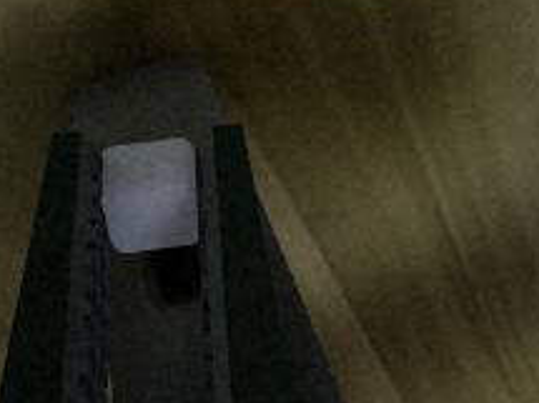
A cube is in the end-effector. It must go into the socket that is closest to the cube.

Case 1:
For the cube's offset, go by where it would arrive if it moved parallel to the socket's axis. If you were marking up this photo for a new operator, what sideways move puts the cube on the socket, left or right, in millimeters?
Right, 4.9 mm

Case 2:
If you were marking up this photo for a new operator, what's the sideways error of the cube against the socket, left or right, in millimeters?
Left, 4.9 mm

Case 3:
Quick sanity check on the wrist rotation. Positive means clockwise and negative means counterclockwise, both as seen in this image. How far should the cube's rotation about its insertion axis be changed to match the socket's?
-5°

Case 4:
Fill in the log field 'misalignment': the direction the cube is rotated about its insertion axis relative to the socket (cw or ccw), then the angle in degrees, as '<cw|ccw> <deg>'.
cw 5

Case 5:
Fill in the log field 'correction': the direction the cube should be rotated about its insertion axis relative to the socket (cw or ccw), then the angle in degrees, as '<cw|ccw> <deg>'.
ccw 5

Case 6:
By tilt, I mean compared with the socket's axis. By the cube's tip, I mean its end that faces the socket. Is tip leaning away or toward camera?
away

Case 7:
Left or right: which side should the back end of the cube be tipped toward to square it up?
Left

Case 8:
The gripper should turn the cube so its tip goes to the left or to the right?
So the tip goes to the right.

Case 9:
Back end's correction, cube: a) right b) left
b

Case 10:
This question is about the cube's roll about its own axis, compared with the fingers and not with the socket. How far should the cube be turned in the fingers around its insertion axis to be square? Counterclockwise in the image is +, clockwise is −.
-6°
